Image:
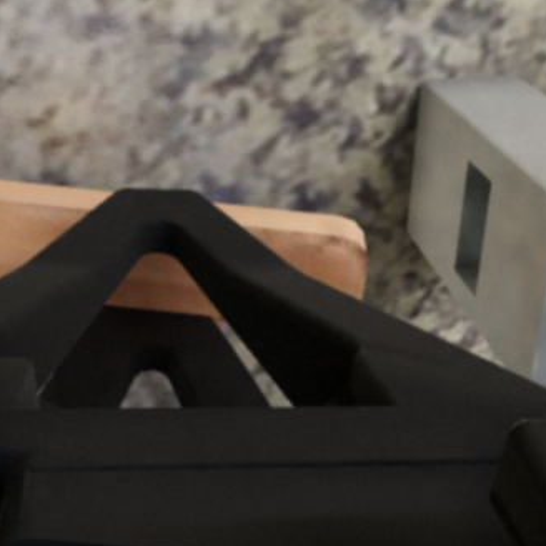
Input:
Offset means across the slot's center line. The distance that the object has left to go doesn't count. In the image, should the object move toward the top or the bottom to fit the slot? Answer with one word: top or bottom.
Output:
top

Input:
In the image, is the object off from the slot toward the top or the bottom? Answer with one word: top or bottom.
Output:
bottom

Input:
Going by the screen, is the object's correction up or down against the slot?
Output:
The correction is up on the screen.

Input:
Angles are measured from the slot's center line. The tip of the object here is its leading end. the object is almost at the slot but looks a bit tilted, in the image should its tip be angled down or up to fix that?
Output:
its tip should be angled up.

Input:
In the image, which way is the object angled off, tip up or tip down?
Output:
Tip down

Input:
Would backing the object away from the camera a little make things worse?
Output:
No

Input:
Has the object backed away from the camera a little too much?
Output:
No

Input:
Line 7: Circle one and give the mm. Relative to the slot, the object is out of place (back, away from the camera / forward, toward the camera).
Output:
Forward, toward the camera, 2.8 mm

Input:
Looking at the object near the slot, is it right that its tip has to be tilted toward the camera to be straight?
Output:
No

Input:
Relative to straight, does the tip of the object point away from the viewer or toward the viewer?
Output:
toward
